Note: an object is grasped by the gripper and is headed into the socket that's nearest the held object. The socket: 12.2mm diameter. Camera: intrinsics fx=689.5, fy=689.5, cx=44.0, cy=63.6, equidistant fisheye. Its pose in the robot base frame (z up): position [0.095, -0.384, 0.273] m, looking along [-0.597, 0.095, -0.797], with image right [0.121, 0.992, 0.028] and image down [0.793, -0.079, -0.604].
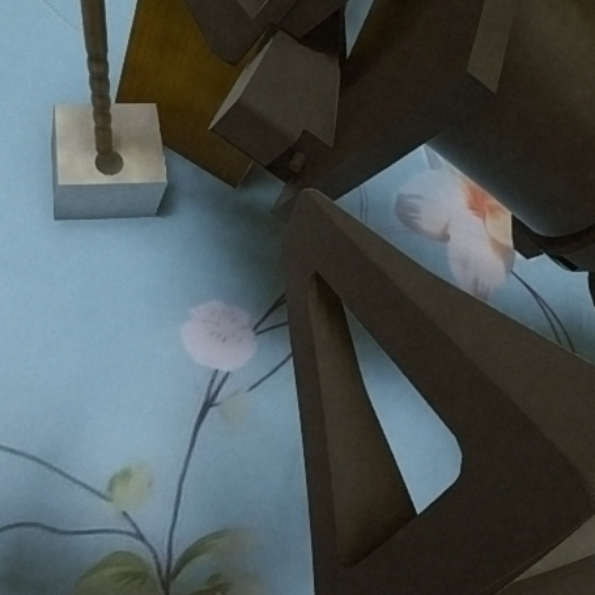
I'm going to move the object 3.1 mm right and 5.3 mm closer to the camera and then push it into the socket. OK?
Not yet. Tilt the object's upper end 8° right, pivoting on its leading end. Then make that move, and guide it straight in.
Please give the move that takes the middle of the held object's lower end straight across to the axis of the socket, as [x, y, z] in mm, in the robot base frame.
[6.0, 1.1, 0.0]
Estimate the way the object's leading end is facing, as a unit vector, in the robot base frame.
[0.03, 0.14, -0.99]
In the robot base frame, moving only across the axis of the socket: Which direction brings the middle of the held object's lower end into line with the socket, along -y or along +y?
+y
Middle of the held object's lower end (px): [104, 148]
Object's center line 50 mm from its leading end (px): [99, 78]
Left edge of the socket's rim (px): [94, 159]
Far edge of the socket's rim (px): [111, 150]
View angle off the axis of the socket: 30°
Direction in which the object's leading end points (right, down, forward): [0.11, 0.61, 0.78]
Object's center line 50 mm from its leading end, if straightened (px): [118, 79]
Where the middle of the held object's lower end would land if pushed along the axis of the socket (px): [104, 150]
